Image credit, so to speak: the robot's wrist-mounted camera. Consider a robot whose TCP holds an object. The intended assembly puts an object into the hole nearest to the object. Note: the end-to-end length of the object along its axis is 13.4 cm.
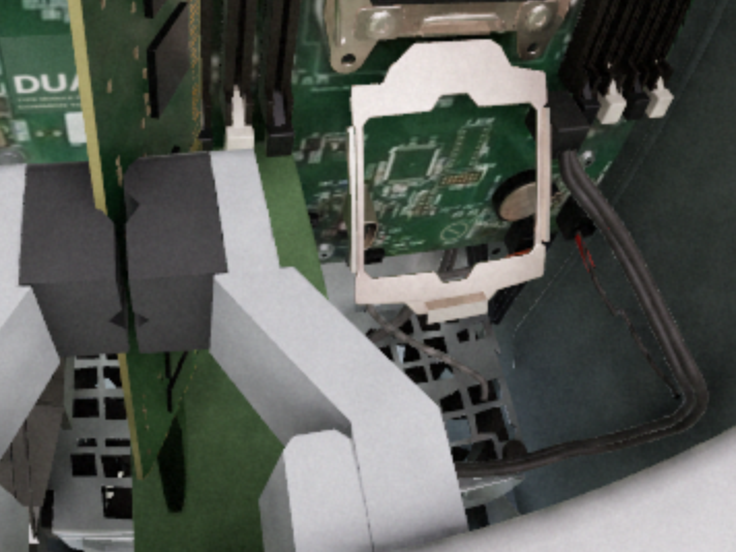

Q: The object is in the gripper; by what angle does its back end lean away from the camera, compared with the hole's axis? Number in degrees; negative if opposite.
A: 7

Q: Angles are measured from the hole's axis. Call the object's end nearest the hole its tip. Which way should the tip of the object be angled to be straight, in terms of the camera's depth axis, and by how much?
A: Away from the camera, 7°

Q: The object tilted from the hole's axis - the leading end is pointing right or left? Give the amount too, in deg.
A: right, 1 degree

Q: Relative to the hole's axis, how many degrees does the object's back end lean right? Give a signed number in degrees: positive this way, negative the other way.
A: -1

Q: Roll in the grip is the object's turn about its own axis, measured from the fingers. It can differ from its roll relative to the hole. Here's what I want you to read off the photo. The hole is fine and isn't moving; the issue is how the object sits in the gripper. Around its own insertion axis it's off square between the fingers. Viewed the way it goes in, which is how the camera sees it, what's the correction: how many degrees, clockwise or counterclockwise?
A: 24 degrees counterclockwise

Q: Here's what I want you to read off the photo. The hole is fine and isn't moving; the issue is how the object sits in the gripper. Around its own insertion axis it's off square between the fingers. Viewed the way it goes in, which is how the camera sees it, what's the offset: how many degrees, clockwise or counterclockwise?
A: 24 degrees clockwise
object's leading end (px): (170,419)
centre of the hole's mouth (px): (170,433)
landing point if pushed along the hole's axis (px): (170,432)
